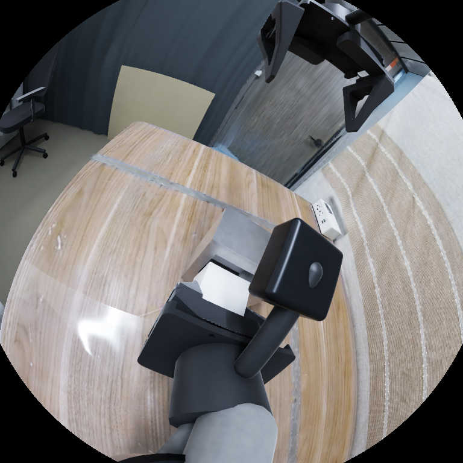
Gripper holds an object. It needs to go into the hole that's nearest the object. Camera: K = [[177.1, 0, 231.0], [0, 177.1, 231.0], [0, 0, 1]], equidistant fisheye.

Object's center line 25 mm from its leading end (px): [214, 298]
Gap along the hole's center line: 4.1 mm
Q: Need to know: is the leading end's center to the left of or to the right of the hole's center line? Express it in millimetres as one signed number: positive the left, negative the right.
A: 4.1
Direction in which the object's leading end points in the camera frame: [0.26, -0.69, 0.68]
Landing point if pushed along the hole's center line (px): [222, 277]
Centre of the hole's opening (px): [226, 275]
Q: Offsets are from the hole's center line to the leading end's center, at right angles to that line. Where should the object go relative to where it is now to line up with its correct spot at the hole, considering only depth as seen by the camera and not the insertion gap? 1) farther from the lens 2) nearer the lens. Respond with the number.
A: 2
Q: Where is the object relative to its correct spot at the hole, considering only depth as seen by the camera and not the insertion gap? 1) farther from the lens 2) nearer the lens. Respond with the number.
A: 1
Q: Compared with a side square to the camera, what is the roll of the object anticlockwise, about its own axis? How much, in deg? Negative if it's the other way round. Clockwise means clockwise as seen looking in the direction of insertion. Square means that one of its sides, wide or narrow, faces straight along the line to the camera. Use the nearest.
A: -18.0
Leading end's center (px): [221, 280]
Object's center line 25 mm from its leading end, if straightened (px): [214, 298]
